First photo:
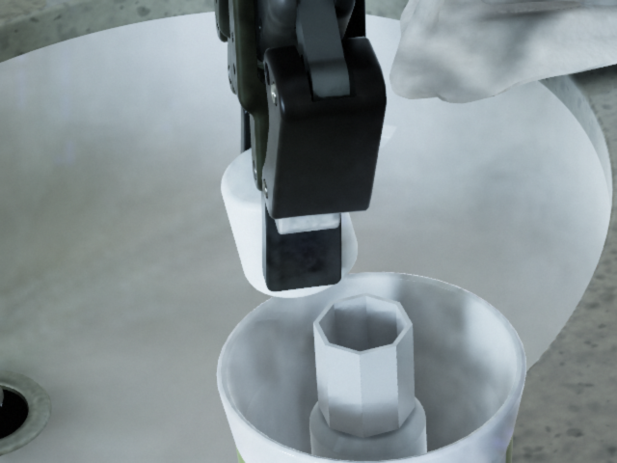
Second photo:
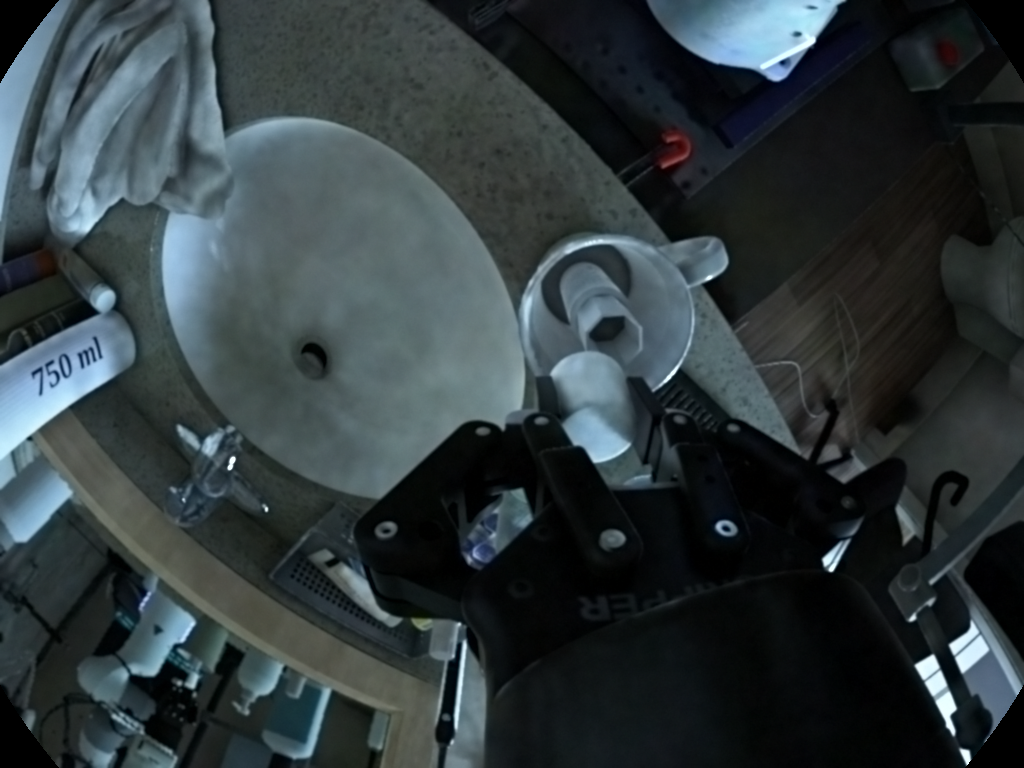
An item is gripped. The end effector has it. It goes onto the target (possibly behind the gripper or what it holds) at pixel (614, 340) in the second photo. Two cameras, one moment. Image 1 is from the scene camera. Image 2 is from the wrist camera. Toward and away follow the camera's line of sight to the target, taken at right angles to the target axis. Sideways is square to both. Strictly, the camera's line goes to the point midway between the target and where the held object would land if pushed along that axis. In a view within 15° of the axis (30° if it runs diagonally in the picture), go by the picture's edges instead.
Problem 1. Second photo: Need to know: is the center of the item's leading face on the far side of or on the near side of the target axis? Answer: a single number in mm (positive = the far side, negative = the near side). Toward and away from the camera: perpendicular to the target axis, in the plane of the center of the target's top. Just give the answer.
7
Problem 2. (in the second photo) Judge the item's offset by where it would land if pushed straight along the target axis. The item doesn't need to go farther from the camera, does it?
No, it doesn't.
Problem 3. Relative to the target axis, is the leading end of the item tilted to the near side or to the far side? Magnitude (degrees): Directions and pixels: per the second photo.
9° to the near side
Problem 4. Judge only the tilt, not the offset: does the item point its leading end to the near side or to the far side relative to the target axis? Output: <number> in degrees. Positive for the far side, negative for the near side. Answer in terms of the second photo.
-9
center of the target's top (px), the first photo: (363, 323)
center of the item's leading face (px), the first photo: (302, 262)
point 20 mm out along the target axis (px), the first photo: (360, 268)
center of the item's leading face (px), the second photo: (585, 382)
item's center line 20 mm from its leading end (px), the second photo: (591, 411)
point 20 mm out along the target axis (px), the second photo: (623, 357)
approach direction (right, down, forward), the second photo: [0.03, -0.44, 0.90]
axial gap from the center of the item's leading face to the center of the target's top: 15 mm
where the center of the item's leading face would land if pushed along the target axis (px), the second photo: (581, 369)
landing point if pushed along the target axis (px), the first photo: (304, 301)
